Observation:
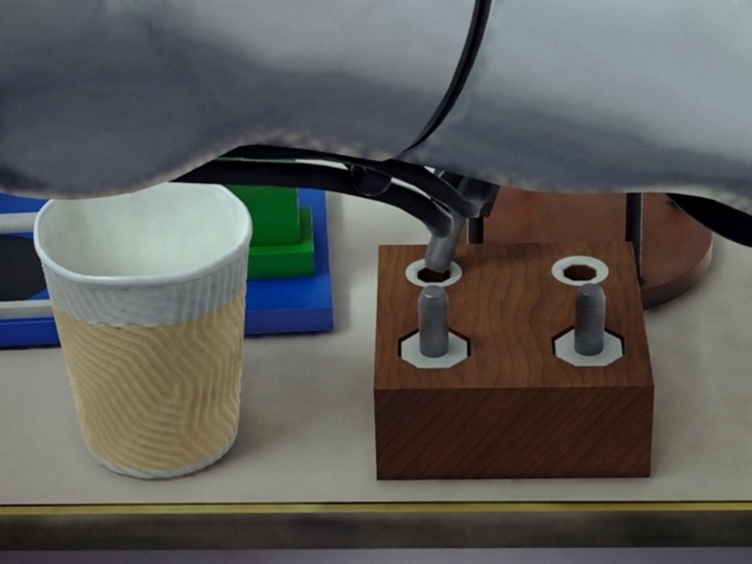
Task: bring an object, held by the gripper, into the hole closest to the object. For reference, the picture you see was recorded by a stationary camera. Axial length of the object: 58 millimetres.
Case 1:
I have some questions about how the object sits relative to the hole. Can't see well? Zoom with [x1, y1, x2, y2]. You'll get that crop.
[370, 170, 500, 300]
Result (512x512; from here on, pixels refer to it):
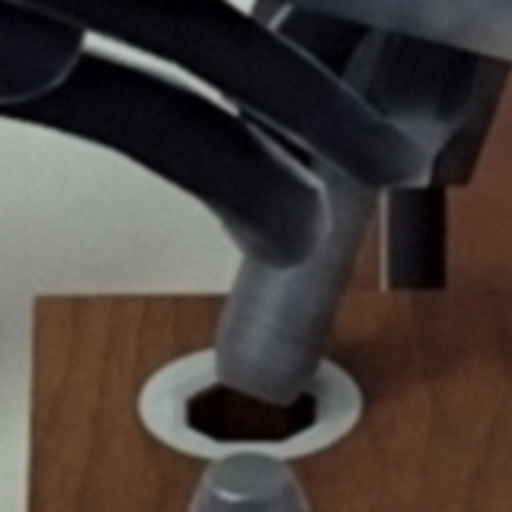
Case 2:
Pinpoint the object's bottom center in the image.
(252, 391)
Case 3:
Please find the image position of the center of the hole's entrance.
(250, 403)
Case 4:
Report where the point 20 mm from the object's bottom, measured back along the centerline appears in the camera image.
(327, 185)
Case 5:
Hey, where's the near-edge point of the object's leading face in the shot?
(258, 400)
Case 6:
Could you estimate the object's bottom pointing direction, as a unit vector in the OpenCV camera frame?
[-0.33, 0.93, 0.15]
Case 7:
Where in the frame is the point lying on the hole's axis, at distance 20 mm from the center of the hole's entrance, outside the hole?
(247, 213)
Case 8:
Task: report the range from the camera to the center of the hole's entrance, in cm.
77.6 cm
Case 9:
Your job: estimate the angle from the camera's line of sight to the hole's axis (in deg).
58
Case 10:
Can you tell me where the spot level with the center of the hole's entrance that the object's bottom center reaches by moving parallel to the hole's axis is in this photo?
(252, 414)
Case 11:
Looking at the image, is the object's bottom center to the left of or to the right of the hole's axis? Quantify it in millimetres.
0.2 mm right
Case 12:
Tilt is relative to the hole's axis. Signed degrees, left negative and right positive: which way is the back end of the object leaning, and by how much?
+21°
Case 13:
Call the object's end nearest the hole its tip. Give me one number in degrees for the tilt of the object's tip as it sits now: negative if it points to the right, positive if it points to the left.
+21°
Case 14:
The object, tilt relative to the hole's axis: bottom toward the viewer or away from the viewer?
toward
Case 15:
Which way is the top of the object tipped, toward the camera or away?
away
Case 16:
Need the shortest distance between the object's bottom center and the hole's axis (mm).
1.9
